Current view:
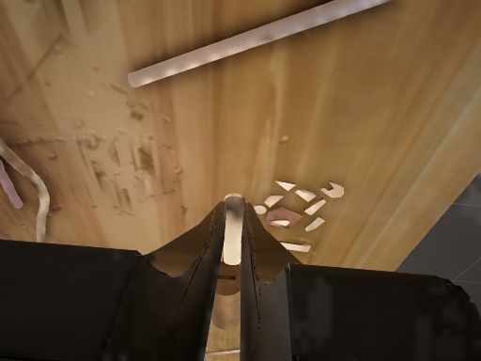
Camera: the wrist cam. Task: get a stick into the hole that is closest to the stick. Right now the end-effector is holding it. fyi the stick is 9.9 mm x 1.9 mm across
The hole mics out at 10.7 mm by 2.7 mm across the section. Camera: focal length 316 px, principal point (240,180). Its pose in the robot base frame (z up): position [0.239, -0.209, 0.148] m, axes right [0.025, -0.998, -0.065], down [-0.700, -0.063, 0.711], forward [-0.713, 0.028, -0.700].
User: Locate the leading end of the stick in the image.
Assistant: (231,263)
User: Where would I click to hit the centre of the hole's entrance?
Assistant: (226,277)
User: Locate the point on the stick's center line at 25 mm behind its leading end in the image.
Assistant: (233,239)
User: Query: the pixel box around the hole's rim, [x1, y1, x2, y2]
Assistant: [217, 274, 235, 280]
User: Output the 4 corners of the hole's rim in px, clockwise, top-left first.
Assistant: (218,274), (235,276), (235,280), (217,278)
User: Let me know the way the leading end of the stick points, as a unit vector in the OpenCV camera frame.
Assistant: [-0.05, 0.70, 0.71]
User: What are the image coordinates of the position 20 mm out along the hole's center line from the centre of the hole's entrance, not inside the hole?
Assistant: (226,260)
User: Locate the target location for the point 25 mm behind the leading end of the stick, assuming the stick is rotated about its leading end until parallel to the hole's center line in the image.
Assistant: (232,239)
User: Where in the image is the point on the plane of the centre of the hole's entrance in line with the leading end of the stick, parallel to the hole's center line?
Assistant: (231,274)
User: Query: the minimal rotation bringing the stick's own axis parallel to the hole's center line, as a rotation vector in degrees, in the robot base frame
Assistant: [0, 0, 1]
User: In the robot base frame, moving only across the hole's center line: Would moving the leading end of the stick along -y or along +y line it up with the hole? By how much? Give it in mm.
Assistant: 2.7 mm +y
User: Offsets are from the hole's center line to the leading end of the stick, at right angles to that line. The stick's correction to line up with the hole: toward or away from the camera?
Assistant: Toward
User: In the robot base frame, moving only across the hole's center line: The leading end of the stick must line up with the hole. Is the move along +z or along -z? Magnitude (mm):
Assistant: 2.3 mm +z
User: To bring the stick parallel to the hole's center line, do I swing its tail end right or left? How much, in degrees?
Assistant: 1° left
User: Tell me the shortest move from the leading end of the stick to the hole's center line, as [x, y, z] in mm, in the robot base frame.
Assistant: [0.0, 2.7, 2.3]
